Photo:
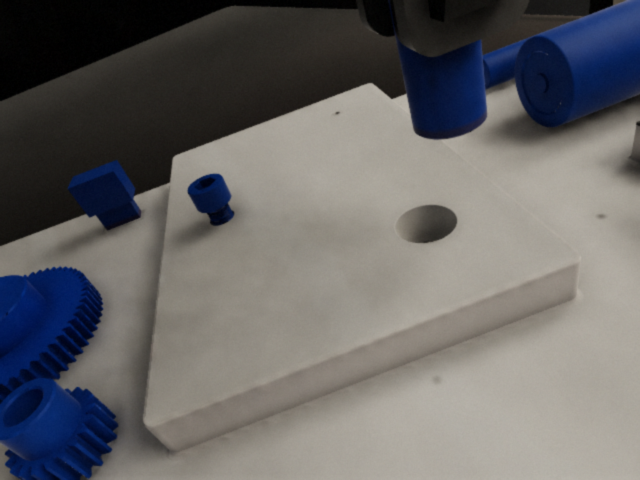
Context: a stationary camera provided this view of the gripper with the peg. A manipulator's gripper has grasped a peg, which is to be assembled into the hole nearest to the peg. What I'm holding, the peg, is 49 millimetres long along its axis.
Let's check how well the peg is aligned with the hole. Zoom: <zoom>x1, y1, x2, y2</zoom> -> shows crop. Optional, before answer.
<zoom>290, 0, 630, 340</zoom>
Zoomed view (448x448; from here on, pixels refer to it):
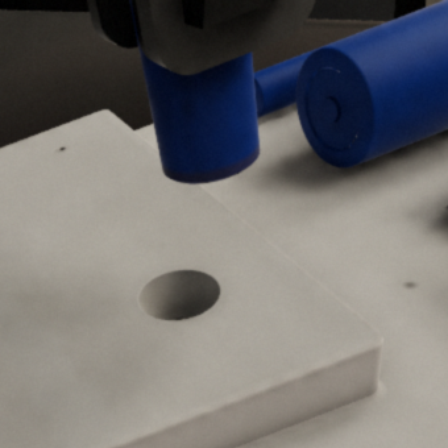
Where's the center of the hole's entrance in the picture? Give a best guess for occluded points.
(178, 293)
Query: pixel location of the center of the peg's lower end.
(210, 161)
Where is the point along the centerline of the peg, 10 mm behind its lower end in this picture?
(202, 105)
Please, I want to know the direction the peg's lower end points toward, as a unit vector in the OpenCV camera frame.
[0.30, 0.75, 0.58]
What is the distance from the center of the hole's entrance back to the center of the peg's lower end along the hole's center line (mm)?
30.1 mm
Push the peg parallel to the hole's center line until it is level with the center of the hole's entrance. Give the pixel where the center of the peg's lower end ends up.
(224, 296)
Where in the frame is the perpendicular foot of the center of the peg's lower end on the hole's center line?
(156, 164)
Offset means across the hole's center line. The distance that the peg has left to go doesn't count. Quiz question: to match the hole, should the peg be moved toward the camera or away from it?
Away from it
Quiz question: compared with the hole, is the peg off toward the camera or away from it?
Toward it
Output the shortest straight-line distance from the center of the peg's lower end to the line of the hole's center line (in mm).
9.6 mm
